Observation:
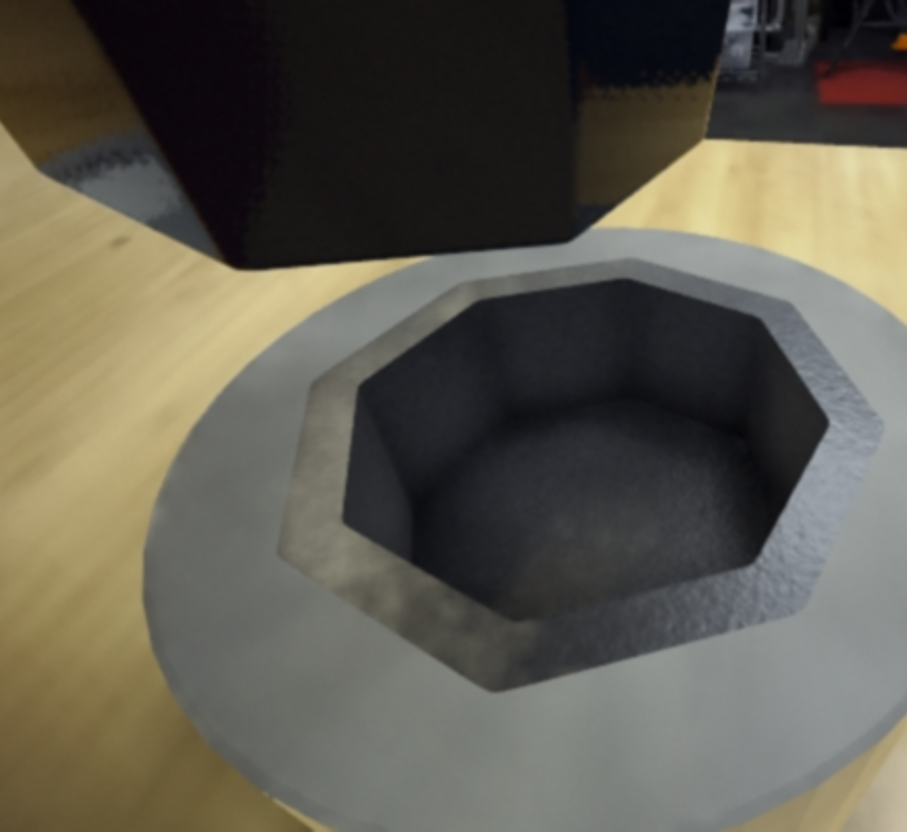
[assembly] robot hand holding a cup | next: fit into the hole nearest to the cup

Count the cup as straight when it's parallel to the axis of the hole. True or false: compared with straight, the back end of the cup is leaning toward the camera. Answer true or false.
true
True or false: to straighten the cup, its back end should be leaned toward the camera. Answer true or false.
false
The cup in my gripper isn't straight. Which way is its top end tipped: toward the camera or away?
Toward the camera.
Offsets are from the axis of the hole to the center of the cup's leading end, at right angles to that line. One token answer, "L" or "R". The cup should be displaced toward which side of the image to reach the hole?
R
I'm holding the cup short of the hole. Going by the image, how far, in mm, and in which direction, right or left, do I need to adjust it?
12.6 mm, right
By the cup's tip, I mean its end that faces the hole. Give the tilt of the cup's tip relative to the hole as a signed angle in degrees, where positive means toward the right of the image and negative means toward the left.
-4°
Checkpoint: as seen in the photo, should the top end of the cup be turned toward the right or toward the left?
left
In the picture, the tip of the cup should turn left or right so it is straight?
right
